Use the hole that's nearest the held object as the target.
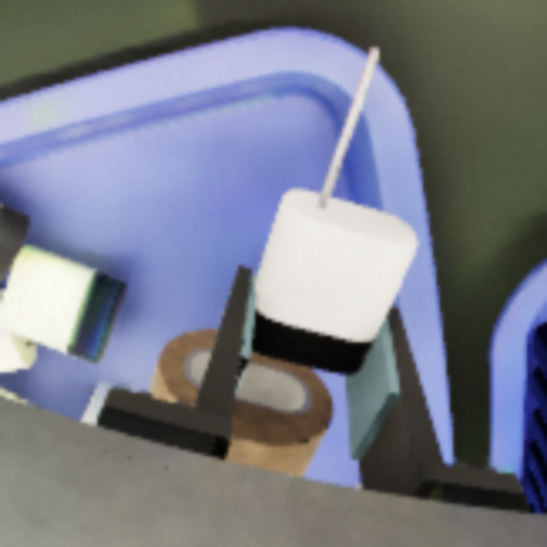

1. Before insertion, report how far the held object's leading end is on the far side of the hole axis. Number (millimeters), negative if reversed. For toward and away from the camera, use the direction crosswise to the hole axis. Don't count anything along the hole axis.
-9
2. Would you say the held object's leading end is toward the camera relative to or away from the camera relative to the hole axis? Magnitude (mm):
toward, 9 mm
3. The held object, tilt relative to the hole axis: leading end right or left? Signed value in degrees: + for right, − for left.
1
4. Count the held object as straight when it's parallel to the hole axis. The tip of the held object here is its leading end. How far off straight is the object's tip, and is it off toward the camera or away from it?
6°, away from the camera
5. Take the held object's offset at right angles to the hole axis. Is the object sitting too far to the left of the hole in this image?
No
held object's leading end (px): (301, 346)
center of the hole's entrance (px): (248, 381)
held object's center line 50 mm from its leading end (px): (356, 204)
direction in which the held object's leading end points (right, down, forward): [-0.26, 0.87, 0.42]
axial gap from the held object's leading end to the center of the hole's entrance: 26 mm
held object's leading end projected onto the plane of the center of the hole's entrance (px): (273, 408)
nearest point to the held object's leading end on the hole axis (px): (273, 319)
